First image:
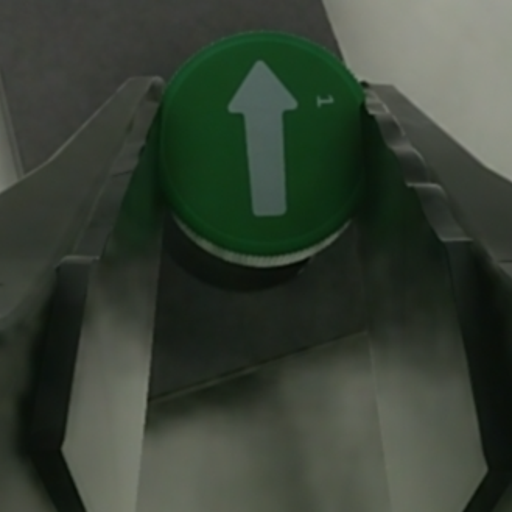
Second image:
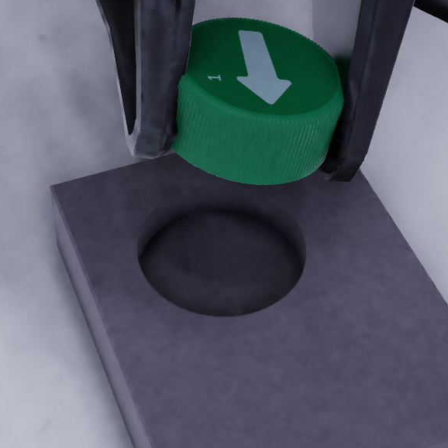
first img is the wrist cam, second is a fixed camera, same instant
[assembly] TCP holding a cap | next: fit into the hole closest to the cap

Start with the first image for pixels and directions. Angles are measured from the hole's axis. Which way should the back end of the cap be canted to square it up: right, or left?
It should be canted right.
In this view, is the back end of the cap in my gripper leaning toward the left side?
Yes
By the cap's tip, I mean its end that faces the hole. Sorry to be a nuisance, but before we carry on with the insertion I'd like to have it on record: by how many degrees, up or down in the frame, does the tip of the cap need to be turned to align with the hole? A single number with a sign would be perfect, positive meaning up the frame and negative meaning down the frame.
-7°
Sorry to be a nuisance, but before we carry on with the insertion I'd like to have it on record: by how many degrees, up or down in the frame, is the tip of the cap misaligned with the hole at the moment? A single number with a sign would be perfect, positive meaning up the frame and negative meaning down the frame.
+7°
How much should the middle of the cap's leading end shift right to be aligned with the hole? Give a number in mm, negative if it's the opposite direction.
2.7
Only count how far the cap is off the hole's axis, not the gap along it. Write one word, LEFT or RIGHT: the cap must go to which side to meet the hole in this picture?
RIGHT
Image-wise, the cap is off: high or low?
Low
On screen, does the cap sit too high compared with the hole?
No
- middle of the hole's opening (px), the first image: [241, 193]
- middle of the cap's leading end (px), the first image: [262, 155]
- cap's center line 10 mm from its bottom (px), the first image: [264, 142]
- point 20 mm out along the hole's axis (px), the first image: [267, 159]
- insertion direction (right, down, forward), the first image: [-0.19, 0.42, 0.89]
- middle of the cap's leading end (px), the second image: [242, 126]
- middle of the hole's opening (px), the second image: [221, 247]
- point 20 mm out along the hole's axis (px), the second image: [225, 174]
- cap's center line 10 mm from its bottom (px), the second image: [255, 78]
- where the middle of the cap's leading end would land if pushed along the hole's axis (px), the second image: [234, 236]
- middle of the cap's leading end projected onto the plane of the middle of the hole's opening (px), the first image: [225, 207]
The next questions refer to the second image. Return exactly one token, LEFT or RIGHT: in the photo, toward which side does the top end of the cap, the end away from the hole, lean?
RIGHT
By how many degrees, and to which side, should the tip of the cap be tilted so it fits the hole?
10° to the right
